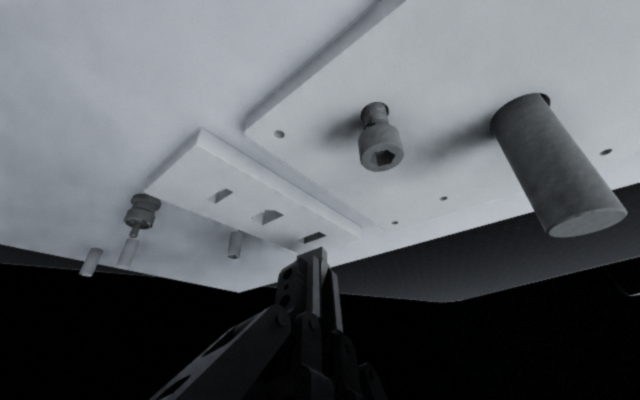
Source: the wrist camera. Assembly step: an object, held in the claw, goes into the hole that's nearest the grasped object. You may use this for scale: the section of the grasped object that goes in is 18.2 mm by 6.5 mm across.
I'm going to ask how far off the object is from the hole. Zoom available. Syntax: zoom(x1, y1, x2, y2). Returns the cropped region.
zoom(270, 210, 370, 310)
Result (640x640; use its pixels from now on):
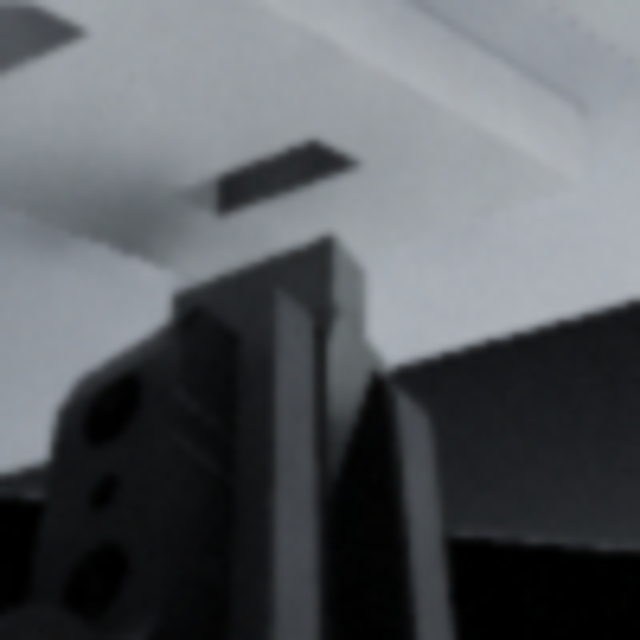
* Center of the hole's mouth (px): (263,181)
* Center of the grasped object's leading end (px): (268,284)
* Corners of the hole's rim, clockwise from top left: (166,196), (313,140), (364,166), (217,218)
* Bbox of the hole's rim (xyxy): [166, 140, 364, 218]
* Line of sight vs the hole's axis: 66°
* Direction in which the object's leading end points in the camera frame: [0.02, -0.59, 0.81]
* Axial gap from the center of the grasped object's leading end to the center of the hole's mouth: 1.02 cm
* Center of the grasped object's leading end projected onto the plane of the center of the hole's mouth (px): (268,188)

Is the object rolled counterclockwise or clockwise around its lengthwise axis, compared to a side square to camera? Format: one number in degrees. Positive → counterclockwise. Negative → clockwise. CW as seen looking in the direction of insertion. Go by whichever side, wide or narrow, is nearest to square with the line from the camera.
33

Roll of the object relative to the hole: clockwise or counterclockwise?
Clockwise

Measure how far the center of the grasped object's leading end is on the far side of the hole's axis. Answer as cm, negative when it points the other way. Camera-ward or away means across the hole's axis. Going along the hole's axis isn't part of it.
0.16

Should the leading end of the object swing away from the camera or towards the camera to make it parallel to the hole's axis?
Towards
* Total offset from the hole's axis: 0.17 cm
